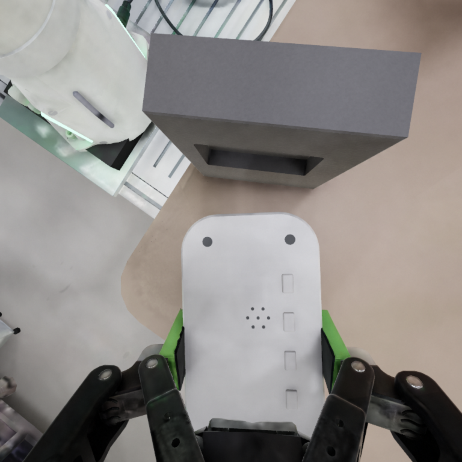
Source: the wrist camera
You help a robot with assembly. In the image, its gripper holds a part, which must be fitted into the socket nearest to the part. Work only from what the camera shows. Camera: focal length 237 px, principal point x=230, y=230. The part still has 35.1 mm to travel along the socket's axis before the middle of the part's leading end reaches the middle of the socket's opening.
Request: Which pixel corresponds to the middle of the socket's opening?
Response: x=256, y=161
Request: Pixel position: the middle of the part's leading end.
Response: x=248, y=215
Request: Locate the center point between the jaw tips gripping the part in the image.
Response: x=251, y=314
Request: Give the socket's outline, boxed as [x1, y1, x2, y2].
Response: [192, 143, 325, 175]
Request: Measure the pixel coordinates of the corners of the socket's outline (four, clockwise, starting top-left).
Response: x=192, y=143, x=325, y=157, x=304, y=175, x=207, y=164
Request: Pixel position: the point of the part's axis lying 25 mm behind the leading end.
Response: x=249, y=255
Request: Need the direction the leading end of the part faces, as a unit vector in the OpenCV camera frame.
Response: [-0.03, -1.00, 0.02]
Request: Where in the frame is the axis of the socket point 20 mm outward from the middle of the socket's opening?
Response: x=252, y=192
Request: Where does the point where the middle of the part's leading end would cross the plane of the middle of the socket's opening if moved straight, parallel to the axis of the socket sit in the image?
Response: x=255, y=160
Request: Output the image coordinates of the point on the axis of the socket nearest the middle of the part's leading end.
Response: x=249, y=216
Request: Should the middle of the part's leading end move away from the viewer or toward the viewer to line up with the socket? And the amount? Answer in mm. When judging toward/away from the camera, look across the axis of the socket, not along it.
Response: Can't tell exactly from this view: somewhere between 5.0 mm toward and 6.0 mm away. A closer look or another angle would help.
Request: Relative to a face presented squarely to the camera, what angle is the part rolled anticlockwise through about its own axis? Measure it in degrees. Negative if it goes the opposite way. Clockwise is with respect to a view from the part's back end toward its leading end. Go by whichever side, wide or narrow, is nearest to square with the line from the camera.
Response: 1
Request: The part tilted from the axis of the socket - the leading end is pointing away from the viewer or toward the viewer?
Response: Away
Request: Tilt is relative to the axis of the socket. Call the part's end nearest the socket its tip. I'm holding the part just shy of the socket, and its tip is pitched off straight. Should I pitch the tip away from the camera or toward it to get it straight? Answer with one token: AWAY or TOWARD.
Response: TOWARD
